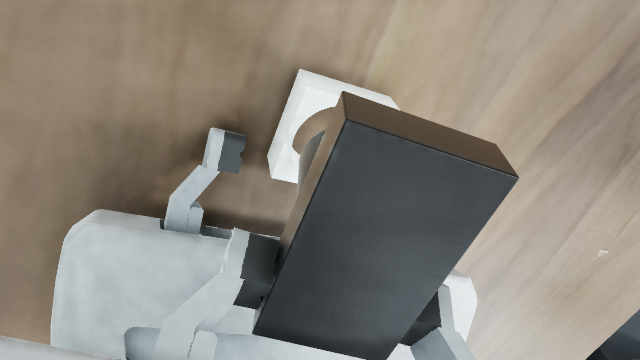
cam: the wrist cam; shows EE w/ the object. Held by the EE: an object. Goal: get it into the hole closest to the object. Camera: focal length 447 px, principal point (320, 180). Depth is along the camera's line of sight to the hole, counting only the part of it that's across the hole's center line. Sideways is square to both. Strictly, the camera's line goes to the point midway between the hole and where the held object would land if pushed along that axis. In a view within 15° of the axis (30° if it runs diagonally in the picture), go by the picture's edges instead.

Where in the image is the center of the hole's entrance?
(336, 147)
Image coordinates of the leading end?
(342, 165)
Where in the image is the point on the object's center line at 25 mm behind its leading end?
(346, 201)
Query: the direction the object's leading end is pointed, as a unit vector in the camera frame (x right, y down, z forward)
[-0.01, -0.55, 0.83]
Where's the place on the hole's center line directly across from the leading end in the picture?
(348, 174)
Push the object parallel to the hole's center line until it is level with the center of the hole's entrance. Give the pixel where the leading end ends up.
(331, 138)
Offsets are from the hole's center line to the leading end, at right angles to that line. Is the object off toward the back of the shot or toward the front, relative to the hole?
Toward the front
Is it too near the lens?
Yes
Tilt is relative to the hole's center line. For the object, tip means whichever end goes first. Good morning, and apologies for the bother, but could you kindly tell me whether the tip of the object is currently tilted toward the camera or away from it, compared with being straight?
Away
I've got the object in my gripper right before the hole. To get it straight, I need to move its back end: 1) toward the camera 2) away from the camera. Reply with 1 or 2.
2
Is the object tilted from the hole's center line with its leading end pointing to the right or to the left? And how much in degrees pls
9° right
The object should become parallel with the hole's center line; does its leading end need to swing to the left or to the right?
left
